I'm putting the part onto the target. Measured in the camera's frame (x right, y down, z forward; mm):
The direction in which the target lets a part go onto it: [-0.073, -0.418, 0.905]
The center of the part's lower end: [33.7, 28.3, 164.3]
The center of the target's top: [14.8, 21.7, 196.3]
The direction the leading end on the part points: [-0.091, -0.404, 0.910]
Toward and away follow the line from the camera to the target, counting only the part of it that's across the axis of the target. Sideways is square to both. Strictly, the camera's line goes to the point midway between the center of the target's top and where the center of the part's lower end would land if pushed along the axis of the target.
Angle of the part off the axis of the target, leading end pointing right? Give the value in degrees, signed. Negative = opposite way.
-1
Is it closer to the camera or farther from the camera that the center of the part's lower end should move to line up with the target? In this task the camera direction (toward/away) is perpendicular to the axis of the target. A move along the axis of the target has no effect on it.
Farther
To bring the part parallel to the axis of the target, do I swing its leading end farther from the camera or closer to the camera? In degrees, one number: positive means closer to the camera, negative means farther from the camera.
0
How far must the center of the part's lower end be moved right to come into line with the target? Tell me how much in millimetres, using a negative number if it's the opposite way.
-18.1
